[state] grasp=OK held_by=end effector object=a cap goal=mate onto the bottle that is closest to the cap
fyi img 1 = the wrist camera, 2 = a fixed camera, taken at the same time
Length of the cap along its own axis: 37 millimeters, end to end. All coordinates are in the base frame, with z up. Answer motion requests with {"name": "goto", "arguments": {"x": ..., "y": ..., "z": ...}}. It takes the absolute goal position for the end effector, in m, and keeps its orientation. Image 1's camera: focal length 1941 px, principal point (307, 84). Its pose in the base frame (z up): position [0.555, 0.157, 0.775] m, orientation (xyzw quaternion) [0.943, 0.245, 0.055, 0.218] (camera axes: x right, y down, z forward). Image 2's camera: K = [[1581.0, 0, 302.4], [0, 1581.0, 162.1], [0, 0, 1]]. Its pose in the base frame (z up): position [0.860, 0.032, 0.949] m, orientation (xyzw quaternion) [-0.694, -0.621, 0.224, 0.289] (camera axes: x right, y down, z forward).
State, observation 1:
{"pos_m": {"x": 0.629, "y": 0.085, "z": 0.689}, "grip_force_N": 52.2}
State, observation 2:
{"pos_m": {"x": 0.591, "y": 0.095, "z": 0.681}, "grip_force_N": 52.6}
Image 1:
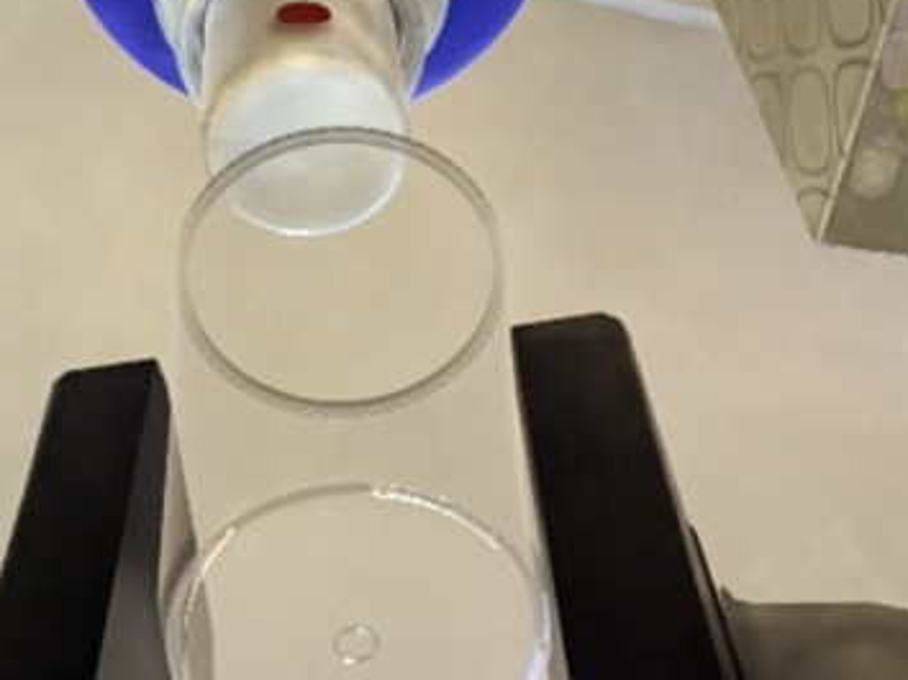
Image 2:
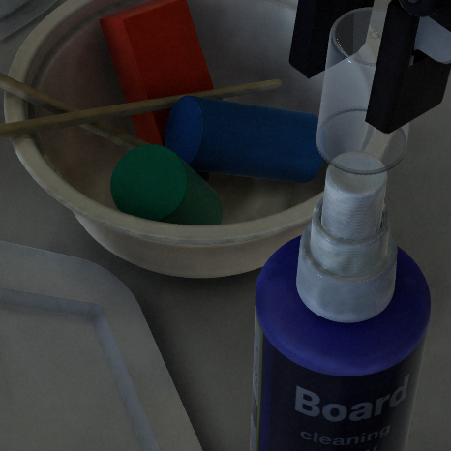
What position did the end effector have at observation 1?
{"x": 0.629, "y": 0.085, "z": 0.689}
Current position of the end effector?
{"x": 0.591, "y": 0.095, "z": 0.681}
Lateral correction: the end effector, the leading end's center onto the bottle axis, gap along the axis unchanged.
{"name": "goto", "arguments": {"x": 0.588, "y": 0.095, "z": 0.681}}
